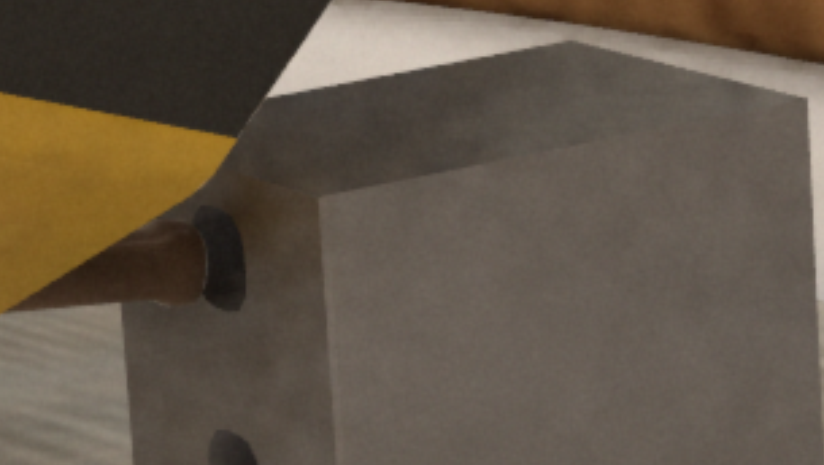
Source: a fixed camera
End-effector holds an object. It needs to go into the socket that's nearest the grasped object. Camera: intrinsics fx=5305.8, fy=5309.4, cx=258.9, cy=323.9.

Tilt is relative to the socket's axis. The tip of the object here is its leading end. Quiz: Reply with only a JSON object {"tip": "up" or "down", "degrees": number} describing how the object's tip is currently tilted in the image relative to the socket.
{"tip": "down", "degrees": 5.9}
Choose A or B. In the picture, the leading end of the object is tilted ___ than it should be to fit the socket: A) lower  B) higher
A
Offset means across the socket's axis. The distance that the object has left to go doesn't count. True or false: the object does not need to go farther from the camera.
True
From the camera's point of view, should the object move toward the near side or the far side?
Toward the near side.
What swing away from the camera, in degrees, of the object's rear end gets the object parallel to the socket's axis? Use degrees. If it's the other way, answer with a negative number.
+1.1
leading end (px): [191, 260]
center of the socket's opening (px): [218, 258]
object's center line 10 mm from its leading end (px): [99, 268]
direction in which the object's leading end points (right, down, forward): [0.87, -0.08, 0.48]
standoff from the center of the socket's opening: 1.9 mm
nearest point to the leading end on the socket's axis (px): [201, 262]
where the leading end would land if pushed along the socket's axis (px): [209, 257]
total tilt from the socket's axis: 6.0 deg
